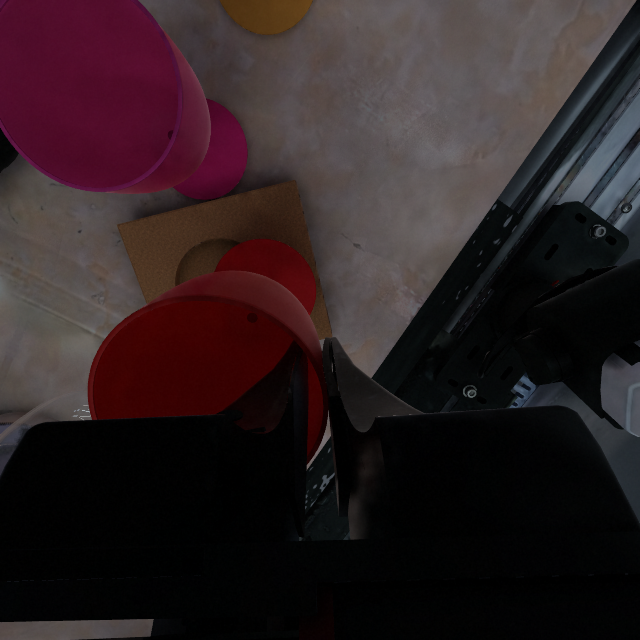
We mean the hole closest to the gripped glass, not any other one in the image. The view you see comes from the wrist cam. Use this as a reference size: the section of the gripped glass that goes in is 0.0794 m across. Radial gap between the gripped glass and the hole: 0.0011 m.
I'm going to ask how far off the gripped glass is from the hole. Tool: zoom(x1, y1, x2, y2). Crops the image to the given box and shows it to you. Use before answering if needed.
zoom(110, 160, 460, 510)
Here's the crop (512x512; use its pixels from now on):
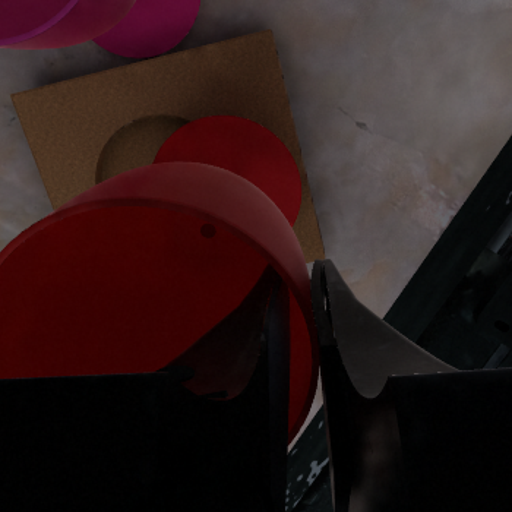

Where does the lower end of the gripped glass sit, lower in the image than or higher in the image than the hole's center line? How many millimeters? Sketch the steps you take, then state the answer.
Leading end at [226, 191], hole at [166, 186]
Gap along the axis ≈ 32.5 mm
Pushed straight in, it lands at [233, 180]
Its miss has a component of 5.8 px toward the top of the picture
Scale that way ≈ 1.69 px/mm
Offset = 5.8 / 1.69 = 3.4 mm
So: higher, 3.4 mm

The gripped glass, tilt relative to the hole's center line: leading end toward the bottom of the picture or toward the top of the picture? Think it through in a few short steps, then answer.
Leading end at [226, 191]
50 mm back along its center line: [212, 220]
If it were straight, that would be at [210, 215]
The difference has a component of 4.8 px toward the bottom of the picture
At about 2.21 px/mm, that's 4.8 / 2.21 = 2.2 mm
Its tail end leans asin(2.2 / 50) = 3° that way, so its leading end points toward the top of the picture
So: up

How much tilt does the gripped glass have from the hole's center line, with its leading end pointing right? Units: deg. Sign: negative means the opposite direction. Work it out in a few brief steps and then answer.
Leading end at [226, 191]
50 mm back along its center line: [212, 220]
If it were straight, that would be at [210, 215]
The difference has a component of 1.6 px right
At about 2.29 px/mm, that's 1.6 / 2.29 = 0.7 mm
Its tail end leans asin(0.7 / 50) = 1° that way, so its leading end points left
So: -1

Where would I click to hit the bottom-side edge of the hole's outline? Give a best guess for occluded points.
[171, 252]

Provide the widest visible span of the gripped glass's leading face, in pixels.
153 px

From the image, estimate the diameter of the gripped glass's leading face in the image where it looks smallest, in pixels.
145 px

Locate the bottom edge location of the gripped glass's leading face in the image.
[229, 261]

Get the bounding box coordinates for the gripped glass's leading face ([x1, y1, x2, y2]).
[149, 115, 301, 261]

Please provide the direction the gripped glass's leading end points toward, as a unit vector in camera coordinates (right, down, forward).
[-0.03, -0.32, 0.95]
